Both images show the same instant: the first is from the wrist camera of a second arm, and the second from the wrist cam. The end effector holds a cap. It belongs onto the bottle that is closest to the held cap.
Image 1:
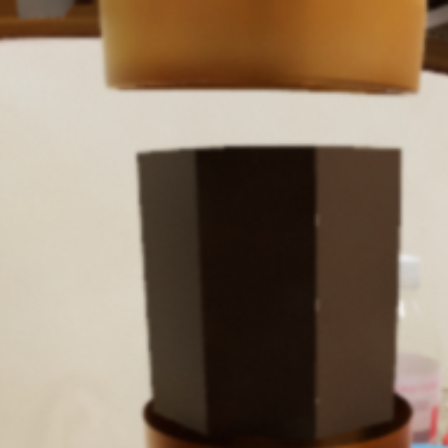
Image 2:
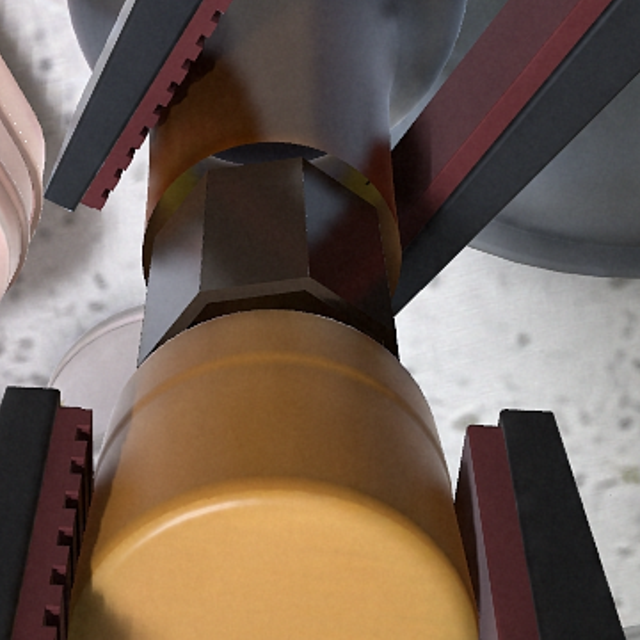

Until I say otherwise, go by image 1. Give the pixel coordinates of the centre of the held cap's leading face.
(261, 86)

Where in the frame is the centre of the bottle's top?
(273, 146)

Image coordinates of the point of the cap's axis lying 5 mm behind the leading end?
(262, 43)

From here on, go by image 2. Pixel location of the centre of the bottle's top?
(273, 397)

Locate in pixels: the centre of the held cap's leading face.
(271, 457)

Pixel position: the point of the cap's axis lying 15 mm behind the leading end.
(271, 545)

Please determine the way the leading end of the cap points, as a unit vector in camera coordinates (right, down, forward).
[0.00, -0.40, 0.92]

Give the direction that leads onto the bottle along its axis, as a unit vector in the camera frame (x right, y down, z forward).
[-0.01, -0.47, 0.88]

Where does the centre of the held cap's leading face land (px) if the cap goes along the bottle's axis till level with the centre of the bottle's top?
(271, 418)

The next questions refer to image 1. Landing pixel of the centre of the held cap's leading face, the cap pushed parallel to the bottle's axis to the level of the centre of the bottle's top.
(263, 146)

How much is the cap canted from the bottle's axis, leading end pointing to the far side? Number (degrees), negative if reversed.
3.7

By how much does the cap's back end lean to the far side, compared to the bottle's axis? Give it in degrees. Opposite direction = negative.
-3.7

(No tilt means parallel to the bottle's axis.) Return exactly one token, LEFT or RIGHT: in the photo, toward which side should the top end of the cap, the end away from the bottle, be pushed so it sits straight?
LEFT

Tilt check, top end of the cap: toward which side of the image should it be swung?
Left

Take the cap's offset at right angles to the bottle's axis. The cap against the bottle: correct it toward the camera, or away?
toward the camera

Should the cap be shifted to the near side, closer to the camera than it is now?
Yes
